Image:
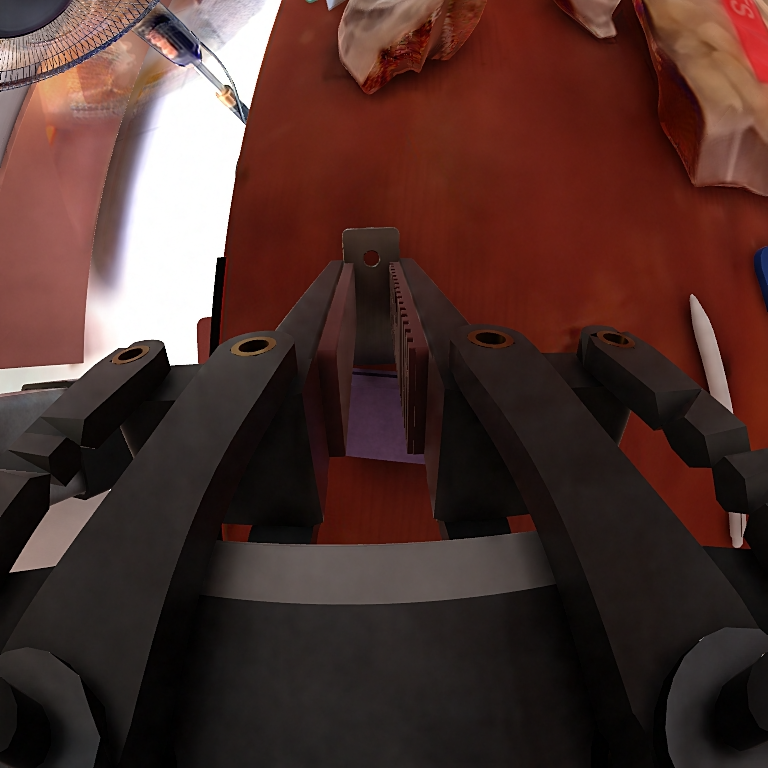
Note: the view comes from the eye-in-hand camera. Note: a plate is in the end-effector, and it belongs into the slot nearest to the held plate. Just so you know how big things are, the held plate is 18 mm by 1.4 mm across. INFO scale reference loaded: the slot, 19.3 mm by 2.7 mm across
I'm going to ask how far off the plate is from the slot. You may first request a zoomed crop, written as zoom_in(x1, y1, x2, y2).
zoom_in(250, 180, 490, 420)
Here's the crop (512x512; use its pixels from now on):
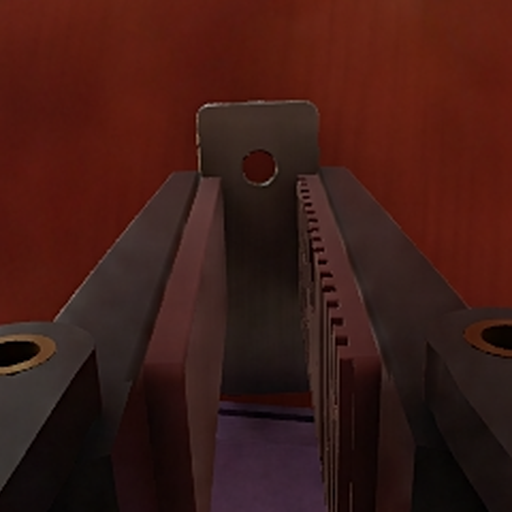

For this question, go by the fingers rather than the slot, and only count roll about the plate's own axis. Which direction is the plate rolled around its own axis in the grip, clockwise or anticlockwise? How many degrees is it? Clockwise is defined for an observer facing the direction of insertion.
Anticlockwise, 2°

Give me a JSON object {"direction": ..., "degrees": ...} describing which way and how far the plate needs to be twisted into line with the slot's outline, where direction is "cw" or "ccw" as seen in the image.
{"direction": "cw", "degrees": 12}

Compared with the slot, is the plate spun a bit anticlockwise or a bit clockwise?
anticlockwise

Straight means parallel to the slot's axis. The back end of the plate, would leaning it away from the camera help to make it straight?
Yes

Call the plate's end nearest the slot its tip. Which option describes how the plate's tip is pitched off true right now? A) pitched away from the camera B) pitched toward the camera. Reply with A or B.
A

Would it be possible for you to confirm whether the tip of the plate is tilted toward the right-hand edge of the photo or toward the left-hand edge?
It is tilted toward the right-hand edge.

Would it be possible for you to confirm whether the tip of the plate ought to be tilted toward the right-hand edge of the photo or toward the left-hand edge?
It ought to be tilted toward the left-hand edge.

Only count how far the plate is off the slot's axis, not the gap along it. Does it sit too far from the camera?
Yes.

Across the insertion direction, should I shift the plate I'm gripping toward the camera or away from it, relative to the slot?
I should shift it toward the camera.

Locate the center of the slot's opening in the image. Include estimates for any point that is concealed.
(270,415)

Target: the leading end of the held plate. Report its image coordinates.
(267,393)

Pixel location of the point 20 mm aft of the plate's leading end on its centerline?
(263,279)

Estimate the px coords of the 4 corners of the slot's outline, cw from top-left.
(214,408), (330,417), (328,424), (211,414)

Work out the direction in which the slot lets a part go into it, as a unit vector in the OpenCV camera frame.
[-0.02, 0.91, 0.42]

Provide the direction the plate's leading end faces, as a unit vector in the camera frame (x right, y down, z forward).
[0.03, 0.87, 0.49]

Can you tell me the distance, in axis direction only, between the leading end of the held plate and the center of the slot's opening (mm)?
1.9 mm

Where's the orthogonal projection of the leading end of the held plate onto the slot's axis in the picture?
(270,405)

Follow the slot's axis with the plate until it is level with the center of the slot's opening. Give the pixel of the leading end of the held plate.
(267,403)
